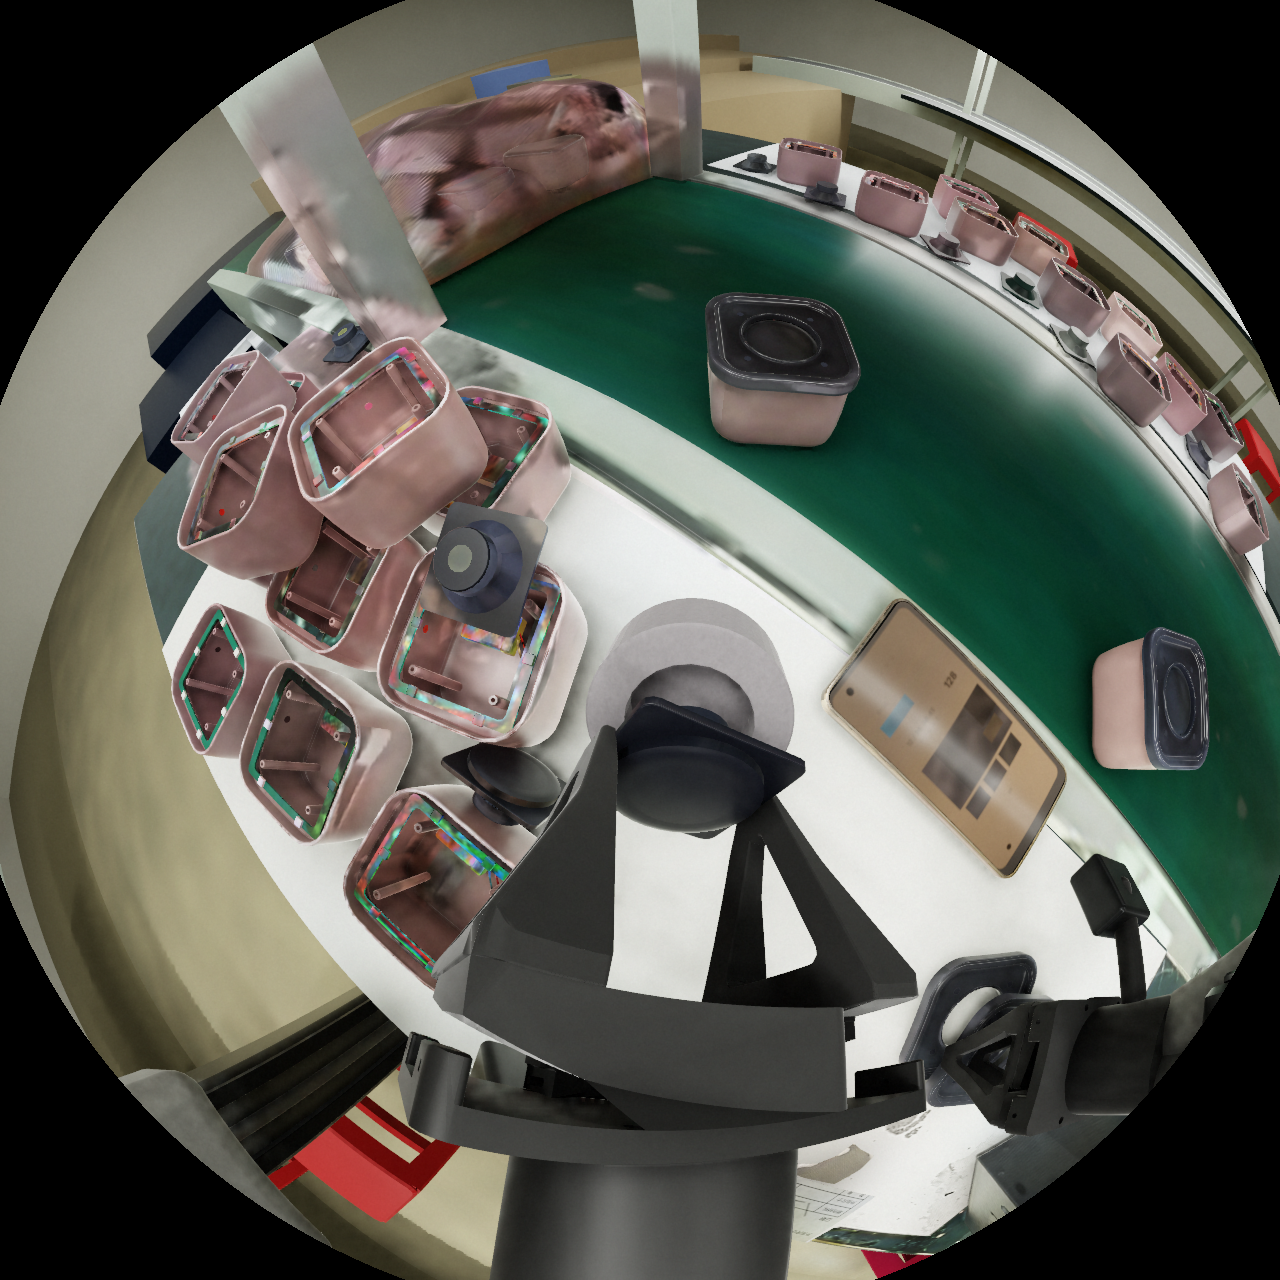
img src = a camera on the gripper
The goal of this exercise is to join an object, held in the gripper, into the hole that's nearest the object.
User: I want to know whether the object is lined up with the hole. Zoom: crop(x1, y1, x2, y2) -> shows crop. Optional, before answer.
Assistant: crop(540, 560, 800, 820)
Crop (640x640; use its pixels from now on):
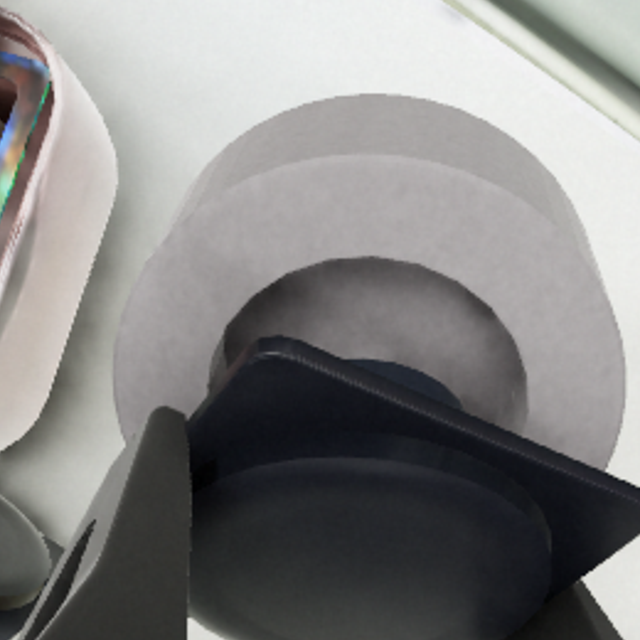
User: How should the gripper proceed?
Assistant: Swing the object's back end 19 degrees toward the viewer, pivoting on its leading end. Then slide it straight in.
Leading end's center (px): [362, 427]
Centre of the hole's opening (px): [366, 405]
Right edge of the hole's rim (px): [527, 418]
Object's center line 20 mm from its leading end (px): [354, 554]
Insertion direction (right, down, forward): [0.14, -0.34, 0.93]
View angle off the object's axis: 50 degrees
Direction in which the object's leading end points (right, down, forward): [0.11, -0.62, 0.77]
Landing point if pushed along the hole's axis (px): [364, 405]
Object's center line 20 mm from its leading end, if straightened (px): [352, 516]
